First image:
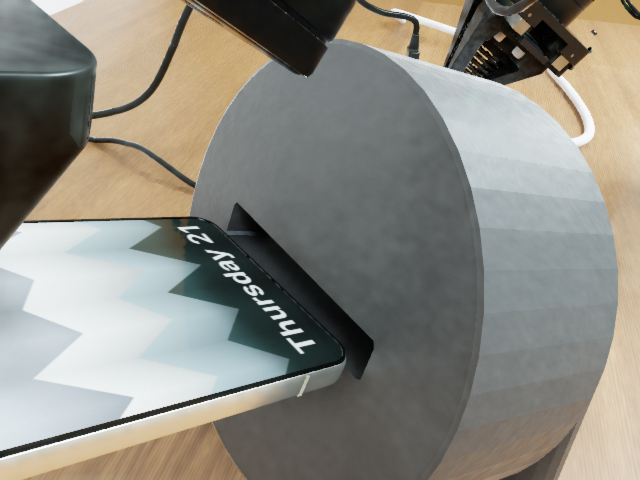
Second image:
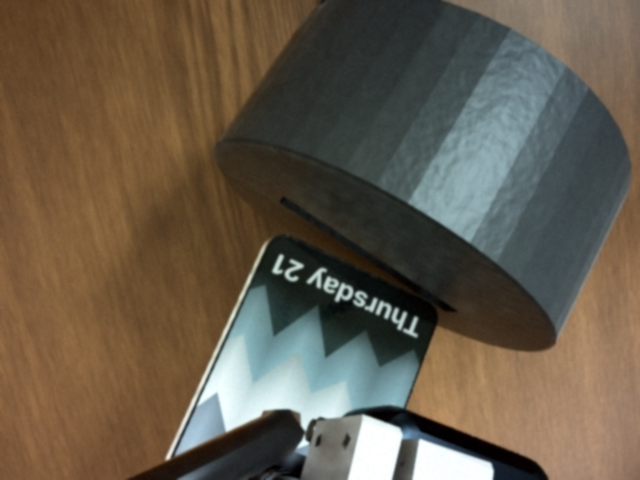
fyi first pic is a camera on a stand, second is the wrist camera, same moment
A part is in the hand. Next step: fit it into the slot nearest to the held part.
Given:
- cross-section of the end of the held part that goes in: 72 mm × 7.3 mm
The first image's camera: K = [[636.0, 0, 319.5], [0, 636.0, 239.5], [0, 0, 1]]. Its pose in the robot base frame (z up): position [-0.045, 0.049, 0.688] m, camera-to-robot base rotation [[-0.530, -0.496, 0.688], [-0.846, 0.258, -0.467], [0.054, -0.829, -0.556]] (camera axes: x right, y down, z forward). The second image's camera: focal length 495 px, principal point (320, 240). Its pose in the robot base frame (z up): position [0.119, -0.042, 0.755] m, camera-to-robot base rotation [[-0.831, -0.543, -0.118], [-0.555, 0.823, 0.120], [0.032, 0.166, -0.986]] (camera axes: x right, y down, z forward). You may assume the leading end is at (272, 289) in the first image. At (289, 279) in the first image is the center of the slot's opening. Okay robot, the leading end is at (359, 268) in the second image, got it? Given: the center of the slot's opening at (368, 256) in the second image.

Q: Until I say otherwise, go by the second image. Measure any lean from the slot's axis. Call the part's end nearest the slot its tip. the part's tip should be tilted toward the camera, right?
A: no

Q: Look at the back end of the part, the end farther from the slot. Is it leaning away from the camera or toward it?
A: Away
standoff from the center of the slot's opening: 4.7 mm
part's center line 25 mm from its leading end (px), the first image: (198, 299)
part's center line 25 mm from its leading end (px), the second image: (333, 331)
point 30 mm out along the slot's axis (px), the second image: (326, 327)
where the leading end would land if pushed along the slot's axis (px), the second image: (366, 257)
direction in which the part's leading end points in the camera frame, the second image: [0.39, -0.90, 0.19]

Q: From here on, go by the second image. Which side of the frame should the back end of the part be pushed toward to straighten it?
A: Left

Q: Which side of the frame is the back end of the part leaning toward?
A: Right

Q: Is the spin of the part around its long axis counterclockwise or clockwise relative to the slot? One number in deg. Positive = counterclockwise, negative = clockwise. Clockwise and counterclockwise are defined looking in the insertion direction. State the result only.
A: -2
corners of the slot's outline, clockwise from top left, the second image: (283, 196), (459, 312), (445, 311), (278, 202)
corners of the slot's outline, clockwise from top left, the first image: (235, 200), (376, 343), (359, 382), (225, 232)
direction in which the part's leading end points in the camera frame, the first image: [0.70, -0.05, 0.71]
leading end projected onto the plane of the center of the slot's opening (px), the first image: (285, 288)

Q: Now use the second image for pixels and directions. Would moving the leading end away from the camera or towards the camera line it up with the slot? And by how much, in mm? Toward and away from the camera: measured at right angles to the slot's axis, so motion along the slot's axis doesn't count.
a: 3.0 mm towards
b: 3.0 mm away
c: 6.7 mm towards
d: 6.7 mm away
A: a

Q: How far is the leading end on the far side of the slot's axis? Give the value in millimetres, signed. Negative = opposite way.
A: 3.0
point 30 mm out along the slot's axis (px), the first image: (193, 281)

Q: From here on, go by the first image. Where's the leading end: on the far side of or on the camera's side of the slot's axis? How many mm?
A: 1.7 mm to the far side

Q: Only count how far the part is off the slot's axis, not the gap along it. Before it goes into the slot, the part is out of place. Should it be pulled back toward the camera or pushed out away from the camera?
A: Pulled back
